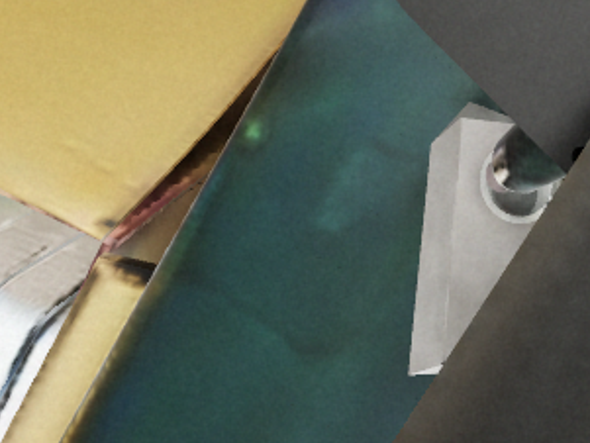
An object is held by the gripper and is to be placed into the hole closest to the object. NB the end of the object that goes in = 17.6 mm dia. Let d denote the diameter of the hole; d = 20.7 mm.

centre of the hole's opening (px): (520,181)
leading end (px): (498,177)
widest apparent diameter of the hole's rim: 70 px
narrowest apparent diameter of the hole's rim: 65 px
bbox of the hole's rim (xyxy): [486, 147, 552, 216]
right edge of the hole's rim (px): (551,187)
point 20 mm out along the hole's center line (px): (548,162)
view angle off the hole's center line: 27°
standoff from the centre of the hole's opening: 3.1 mm
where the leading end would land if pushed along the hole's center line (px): (494,180)

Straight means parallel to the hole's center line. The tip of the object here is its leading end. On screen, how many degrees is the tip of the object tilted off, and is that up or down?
9°, down

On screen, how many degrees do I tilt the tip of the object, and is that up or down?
9°, up

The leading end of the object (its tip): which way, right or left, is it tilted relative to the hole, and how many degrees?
Left, 10°

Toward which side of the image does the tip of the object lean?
Left

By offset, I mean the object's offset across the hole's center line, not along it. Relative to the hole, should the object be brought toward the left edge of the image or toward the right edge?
It should be brought toward the right edge.

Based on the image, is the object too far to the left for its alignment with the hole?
Yes
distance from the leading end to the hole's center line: 8.0 mm
